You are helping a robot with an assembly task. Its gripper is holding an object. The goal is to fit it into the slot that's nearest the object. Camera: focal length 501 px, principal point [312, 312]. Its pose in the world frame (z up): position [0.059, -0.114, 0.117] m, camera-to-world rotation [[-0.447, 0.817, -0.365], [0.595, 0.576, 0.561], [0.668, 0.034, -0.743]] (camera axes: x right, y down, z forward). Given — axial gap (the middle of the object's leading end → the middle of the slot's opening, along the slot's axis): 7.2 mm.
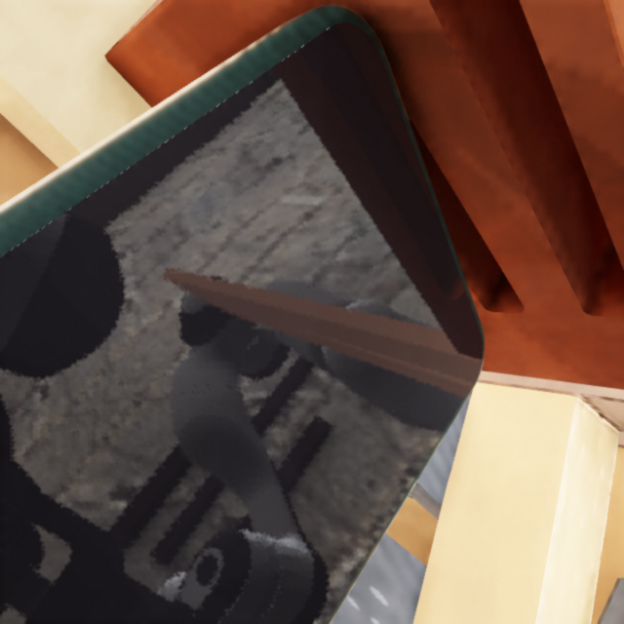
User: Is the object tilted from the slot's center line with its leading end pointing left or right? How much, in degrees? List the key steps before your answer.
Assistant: Leading end at [424, 209]
50 mm back along its center line: [261, 398]
If it were straight, that would be at [310, 441]
The difference has a component of 60.4 px left
At about 6.44 px/mm, that's 60.4 / 6.44 = 9.4 mm
Its tail end leans asin(9.4 / 50) = 11° that way, so its leading end points right
Answer: Right, 11°

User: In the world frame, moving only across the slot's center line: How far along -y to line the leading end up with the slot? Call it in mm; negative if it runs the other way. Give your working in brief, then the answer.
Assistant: Move right ≈ 0.9 mm, along [0.00, 0.72, 0.70]
Move farther from the camera ≈ 5.3 mm, along [0.00, 0.70, -0.72]
y: 0.9 × 0.72 + 5.3 × 0.7 = 4.4 mm
Answer: -4.4

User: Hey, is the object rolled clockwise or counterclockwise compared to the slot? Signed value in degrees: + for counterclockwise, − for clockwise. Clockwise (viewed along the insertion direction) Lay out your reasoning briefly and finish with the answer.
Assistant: Across its leading end, its midline runs from [356, 26] to [471, 336]
Matched to the slot, that would run from [346, 30] to [480, 337]
So it's rolled about 3° clockwise
Answer: -3

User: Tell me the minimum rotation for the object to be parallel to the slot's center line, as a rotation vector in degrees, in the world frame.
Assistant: [0, -2, 13]

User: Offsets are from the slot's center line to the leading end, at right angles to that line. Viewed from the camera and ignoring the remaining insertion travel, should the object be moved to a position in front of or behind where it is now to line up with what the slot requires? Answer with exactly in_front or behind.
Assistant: behind

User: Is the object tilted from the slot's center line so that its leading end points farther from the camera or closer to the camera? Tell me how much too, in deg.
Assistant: Farther, 8°

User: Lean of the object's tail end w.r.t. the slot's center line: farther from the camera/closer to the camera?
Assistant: Closer

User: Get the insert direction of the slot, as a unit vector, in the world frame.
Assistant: [-1.00, 0.00, 0.00]

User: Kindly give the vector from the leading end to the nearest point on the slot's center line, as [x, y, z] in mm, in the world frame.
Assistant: [0.0, 4.3, -3.2]

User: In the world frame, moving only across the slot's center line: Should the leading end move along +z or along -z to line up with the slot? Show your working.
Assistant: Move right ≈ 0.9 mm, along [0.00, 0.72, 0.70]
Move farther from the camera ≈ 5.3 mm, along [0.00, 0.70, -0.72]
z: 0.9 × 0.7 + 5.3 × -0.72 = -3.2 mm
Answer: -z

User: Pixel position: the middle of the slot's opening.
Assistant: [434, 200]

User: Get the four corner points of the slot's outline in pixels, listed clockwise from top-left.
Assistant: [298, 37], [344, 11], [528, 313], [486, 311]

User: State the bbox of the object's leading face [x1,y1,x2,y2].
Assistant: [335, 17, 490, 339]

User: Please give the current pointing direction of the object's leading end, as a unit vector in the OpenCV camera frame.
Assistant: [0.59, -0.66, 0.46]

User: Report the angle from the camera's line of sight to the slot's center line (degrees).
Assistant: 52°

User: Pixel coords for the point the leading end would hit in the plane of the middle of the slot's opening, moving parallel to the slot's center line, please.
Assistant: [437, 183]
